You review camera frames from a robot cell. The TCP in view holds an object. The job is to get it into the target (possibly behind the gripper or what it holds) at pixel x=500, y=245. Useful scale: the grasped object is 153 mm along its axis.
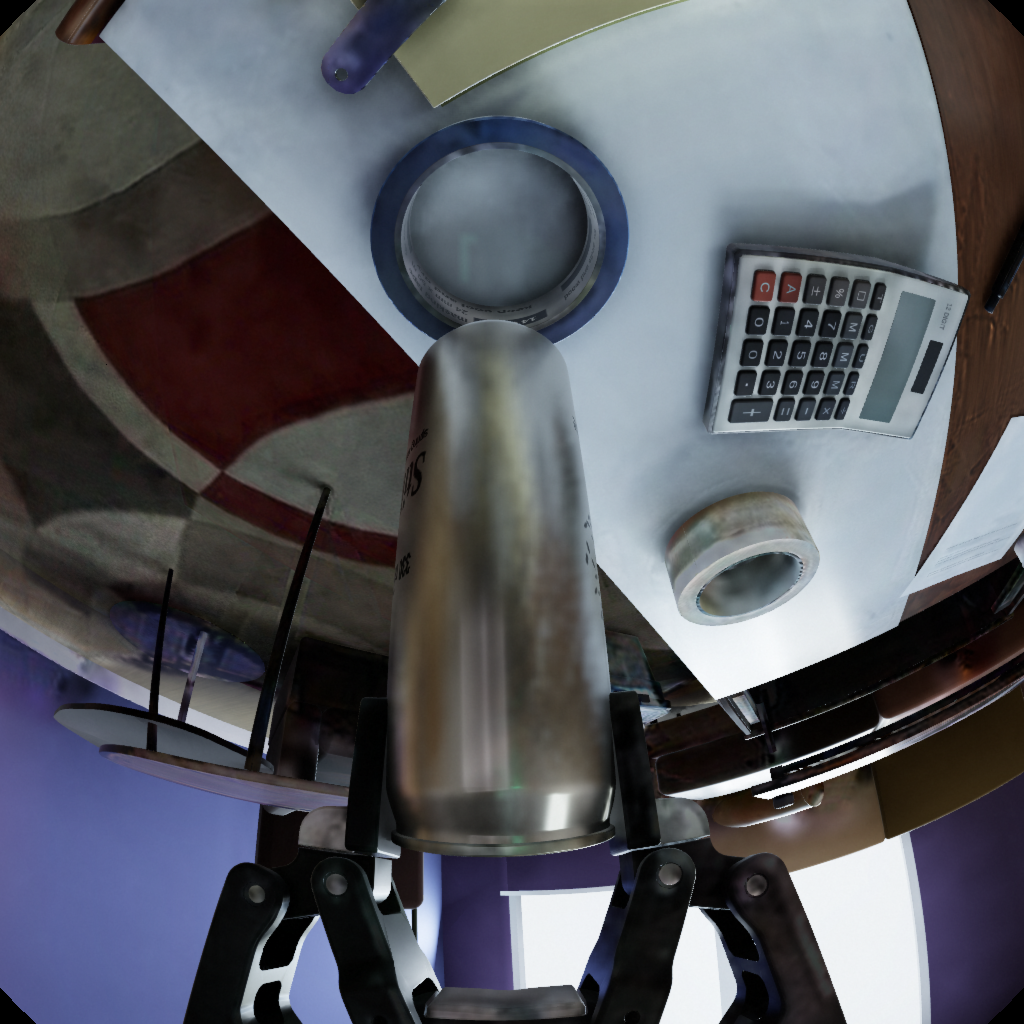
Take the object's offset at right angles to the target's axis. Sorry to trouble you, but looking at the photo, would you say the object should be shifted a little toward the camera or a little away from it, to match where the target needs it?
toward

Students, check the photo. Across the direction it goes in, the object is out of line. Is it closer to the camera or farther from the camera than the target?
Farther

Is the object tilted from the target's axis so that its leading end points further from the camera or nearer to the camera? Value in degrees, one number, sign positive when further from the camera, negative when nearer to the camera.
-10

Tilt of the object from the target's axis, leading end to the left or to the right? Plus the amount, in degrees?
Right, 1 deg

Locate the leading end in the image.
(492,369)

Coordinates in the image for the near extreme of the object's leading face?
(489,317)

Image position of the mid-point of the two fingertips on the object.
(499,700)

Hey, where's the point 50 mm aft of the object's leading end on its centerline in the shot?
(494,477)

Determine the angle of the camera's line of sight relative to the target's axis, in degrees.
17 deg

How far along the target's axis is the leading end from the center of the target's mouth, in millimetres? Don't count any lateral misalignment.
17 mm

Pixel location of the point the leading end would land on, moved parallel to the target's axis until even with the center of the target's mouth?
(492,347)

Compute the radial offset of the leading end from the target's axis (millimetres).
44 mm
